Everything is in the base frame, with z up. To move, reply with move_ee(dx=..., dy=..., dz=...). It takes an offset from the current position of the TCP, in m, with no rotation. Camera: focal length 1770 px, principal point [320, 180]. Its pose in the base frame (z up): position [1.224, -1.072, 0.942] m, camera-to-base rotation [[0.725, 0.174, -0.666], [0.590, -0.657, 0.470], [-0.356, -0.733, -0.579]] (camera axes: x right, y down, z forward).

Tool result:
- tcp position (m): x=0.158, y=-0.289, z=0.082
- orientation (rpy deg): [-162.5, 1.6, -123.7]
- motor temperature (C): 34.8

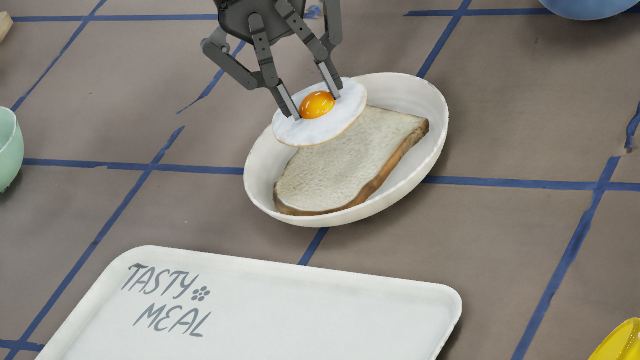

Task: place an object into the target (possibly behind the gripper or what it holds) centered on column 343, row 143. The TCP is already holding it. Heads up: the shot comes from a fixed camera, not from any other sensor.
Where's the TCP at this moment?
x=0.158, y=-0.289, z=0.082
